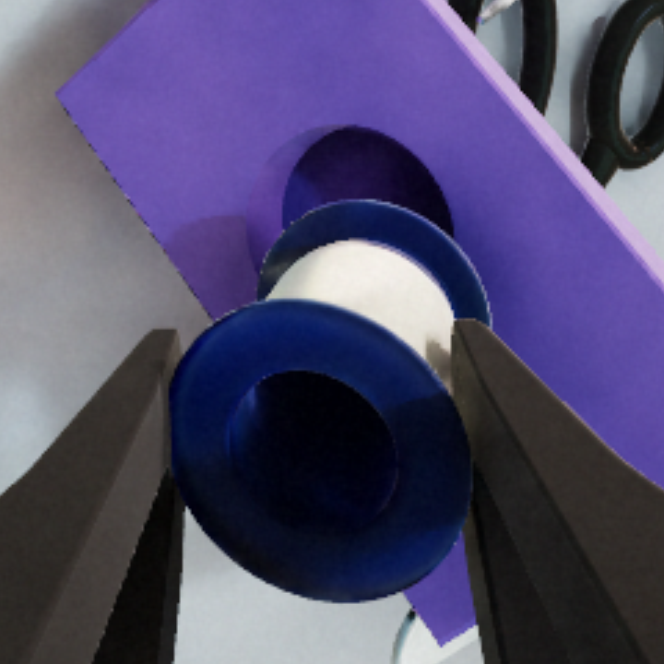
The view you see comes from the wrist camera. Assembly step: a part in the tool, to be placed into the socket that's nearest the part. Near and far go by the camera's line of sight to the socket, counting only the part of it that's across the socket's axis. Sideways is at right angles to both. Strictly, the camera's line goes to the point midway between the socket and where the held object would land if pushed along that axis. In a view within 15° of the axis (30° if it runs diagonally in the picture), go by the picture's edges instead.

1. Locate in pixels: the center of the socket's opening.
(346, 234)

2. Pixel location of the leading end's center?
(371, 315)

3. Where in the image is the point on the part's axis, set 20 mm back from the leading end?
(341, 379)

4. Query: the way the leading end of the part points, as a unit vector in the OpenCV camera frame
[0.27, -0.16, 0.95]

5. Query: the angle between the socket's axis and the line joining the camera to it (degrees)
17.9

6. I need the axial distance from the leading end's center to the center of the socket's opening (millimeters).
13

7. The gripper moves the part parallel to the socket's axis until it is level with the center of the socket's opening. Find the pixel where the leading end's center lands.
(395, 299)

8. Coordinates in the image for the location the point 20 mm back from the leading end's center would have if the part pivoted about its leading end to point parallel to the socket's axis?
(323, 347)

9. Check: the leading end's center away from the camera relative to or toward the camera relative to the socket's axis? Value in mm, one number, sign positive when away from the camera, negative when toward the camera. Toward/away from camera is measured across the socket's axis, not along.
-2

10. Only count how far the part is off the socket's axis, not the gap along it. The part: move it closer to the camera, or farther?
Farther

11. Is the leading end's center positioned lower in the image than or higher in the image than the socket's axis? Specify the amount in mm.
11 mm lower

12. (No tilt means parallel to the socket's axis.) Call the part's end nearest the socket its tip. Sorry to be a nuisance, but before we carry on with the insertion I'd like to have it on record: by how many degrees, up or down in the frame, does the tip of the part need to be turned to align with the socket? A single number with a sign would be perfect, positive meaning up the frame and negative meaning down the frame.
-11.3°

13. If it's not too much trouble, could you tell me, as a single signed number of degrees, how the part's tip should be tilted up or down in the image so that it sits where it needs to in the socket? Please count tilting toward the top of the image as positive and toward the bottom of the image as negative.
-11.3°
